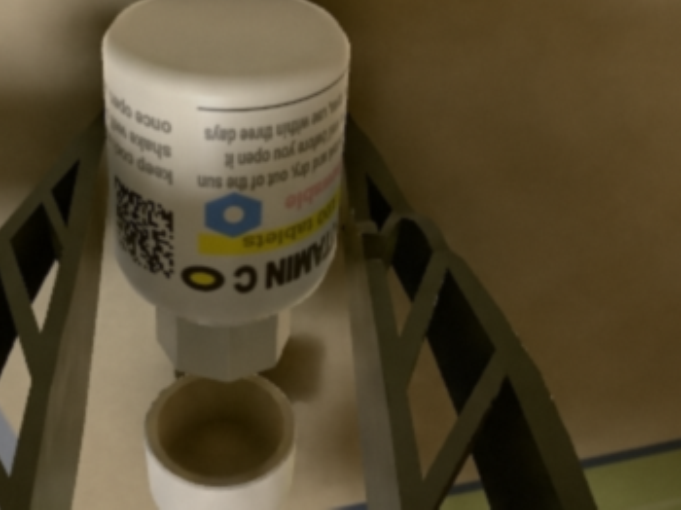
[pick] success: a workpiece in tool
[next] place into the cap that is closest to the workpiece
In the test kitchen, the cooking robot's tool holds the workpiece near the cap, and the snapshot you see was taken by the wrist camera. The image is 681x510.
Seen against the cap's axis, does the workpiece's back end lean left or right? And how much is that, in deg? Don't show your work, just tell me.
0 deg
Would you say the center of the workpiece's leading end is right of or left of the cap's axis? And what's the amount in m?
Right, 0.0004 m
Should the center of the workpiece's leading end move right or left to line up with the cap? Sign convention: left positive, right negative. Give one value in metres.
0.0004
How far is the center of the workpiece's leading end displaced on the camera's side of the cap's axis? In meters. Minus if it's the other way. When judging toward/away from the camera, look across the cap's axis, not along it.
0.0050
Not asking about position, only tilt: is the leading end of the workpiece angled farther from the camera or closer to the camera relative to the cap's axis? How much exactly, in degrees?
Closer, 6 deg
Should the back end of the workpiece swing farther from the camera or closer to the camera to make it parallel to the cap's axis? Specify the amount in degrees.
Closer, 6 deg
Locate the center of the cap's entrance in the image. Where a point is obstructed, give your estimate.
x=220, y=424
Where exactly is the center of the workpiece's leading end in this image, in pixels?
x=223, y=336
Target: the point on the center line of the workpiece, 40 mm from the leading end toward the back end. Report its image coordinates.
x=226, y=70
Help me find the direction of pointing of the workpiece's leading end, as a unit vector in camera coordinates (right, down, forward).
[-0.03, 0.87, 0.50]
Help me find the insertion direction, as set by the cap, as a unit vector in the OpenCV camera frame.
[-0.03, 0.81, 0.59]
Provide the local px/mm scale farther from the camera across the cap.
5.3
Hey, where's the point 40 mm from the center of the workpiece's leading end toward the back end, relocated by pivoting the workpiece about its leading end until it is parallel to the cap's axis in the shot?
x=223, y=89
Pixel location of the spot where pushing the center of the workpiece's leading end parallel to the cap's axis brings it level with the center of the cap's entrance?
x=223, y=451
